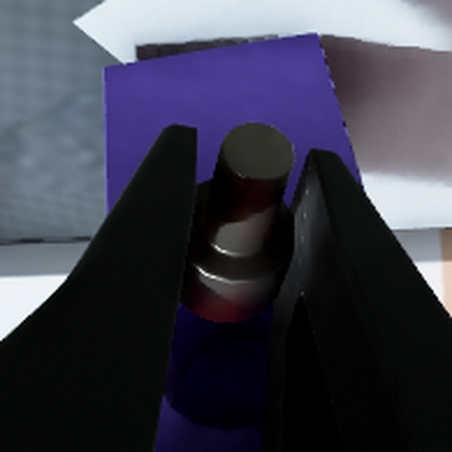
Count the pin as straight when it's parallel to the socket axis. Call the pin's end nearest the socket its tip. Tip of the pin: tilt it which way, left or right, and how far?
15° to the right
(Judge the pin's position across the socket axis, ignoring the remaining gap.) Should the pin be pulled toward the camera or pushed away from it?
pulled
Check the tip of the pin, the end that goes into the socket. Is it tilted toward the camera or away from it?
Away from it
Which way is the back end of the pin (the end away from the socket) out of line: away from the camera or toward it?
Toward it
